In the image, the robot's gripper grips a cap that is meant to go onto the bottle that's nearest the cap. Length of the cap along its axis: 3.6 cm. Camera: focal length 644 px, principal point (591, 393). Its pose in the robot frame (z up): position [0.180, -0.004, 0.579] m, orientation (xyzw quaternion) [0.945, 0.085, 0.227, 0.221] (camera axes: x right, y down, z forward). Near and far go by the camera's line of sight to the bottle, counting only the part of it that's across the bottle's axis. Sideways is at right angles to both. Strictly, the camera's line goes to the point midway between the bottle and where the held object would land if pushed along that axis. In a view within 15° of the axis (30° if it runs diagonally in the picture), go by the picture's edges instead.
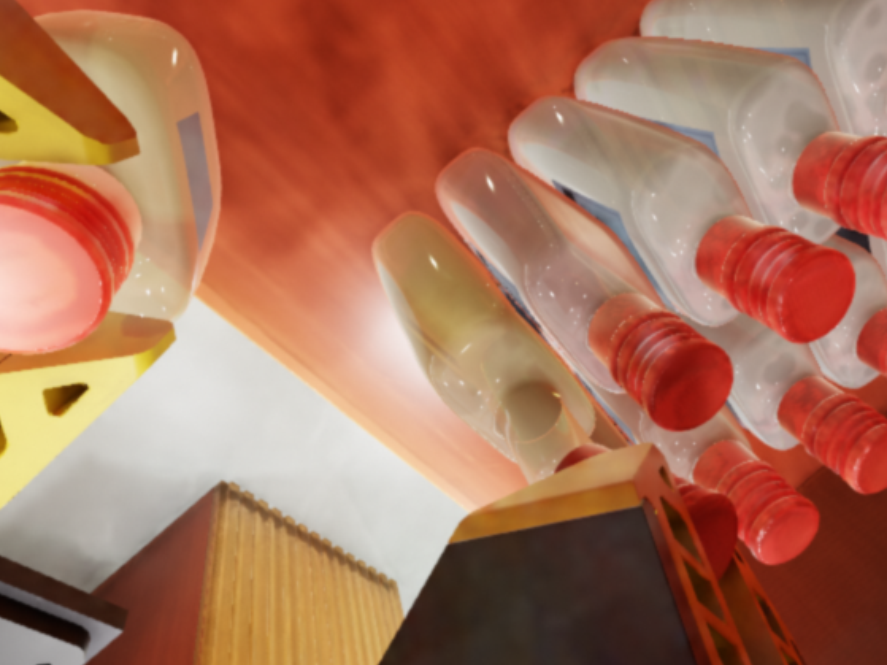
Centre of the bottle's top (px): (570, 476)
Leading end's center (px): (581, 485)
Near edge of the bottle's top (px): (553, 451)
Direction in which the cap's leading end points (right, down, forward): [-0.66, -0.24, 0.71]
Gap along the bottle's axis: 4 mm
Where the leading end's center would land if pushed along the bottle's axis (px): (574, 476)

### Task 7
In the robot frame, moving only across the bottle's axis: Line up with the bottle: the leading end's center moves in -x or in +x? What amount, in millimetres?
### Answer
-x, 1 mm

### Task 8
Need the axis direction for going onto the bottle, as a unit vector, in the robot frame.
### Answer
[0.00, 0.00, -1.00]

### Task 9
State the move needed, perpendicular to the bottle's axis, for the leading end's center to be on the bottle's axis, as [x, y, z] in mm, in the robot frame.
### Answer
[-1.2, -0.2, 0.0]

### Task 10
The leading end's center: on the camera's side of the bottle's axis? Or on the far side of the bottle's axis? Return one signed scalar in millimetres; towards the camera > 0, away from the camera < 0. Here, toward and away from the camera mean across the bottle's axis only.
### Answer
-1

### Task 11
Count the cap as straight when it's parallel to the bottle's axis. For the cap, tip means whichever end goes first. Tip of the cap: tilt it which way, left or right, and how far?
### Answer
21° to the right

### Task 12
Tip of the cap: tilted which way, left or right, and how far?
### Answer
21° to the left
